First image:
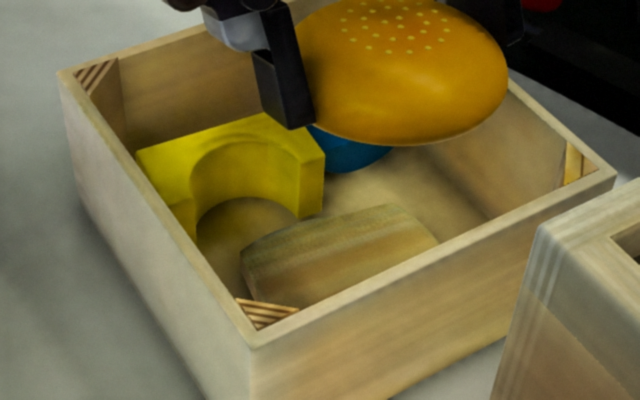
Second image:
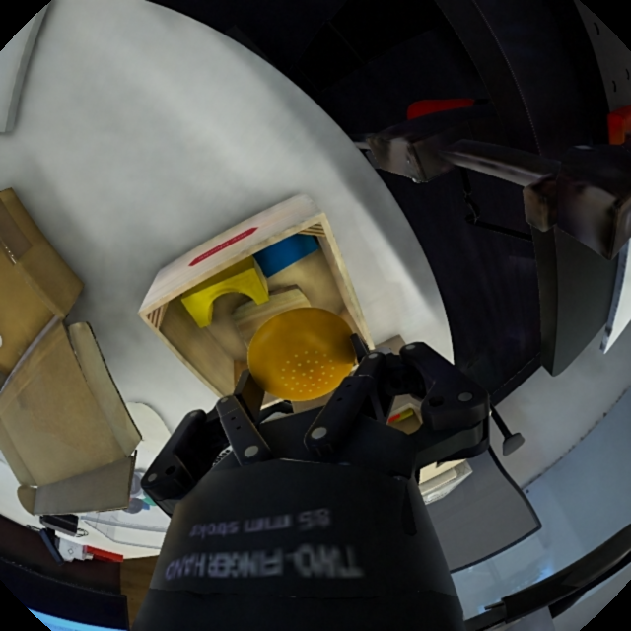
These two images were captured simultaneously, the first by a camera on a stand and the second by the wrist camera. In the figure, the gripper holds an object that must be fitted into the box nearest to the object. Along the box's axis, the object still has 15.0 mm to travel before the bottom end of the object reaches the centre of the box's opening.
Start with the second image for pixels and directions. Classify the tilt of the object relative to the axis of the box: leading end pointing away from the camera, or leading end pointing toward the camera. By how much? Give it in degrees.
away, 7°

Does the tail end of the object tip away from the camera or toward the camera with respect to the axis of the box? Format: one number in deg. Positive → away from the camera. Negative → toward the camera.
-7

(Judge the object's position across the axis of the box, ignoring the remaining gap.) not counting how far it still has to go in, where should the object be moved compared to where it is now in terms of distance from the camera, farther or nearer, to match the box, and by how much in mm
nearer, 3.9 mm

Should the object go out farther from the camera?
No

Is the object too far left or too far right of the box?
right

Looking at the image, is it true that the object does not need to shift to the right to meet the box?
Yes
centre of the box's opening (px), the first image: (327, 120)
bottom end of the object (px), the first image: (390, 82)
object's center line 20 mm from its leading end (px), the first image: (394, 26)
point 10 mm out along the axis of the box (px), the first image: (329, 96)
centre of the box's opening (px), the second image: (270, 340)
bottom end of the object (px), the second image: (302, 353)
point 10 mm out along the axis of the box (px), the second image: (272, 350)
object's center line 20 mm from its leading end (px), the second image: (308, 372)
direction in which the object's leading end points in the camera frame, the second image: [-0.22, -0.47, 0.85]
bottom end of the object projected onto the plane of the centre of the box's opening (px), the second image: (297, 338)
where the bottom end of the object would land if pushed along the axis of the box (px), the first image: (386, 119)

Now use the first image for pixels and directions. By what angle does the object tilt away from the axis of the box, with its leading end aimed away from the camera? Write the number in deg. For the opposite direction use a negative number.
-6
